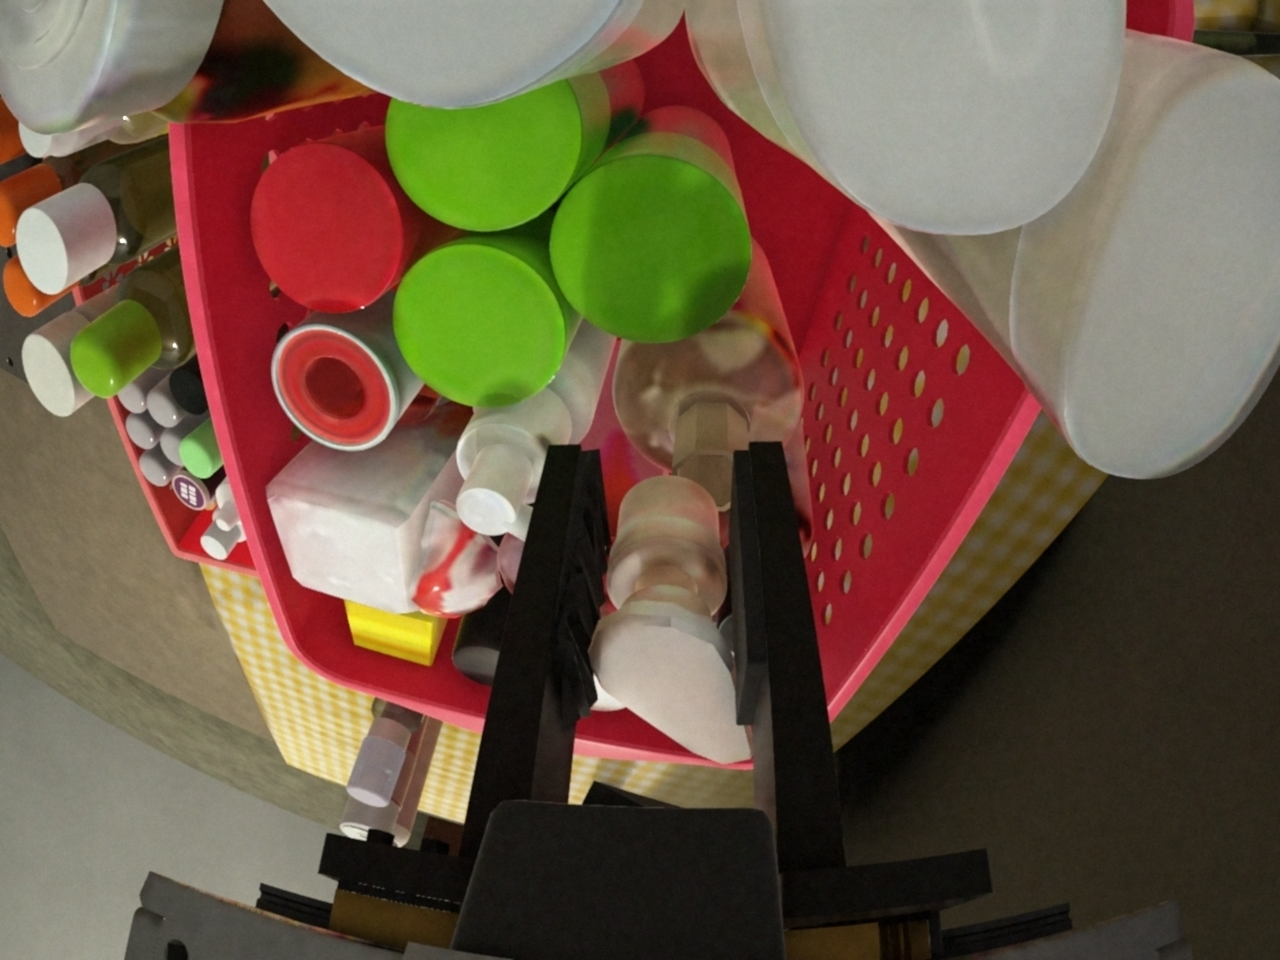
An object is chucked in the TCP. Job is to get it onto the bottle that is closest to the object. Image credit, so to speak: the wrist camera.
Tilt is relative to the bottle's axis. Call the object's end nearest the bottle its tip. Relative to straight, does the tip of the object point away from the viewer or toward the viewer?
away
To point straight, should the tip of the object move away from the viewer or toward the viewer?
toward
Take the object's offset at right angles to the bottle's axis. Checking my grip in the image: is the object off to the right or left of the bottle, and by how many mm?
Left, 9.5 mm
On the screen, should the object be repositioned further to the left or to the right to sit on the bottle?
It should be repositioned further to the right.
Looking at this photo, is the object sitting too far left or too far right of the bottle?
It's sitting too far left.
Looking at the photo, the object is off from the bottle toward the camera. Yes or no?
No
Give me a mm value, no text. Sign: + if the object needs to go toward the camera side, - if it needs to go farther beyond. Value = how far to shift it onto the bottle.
5.5
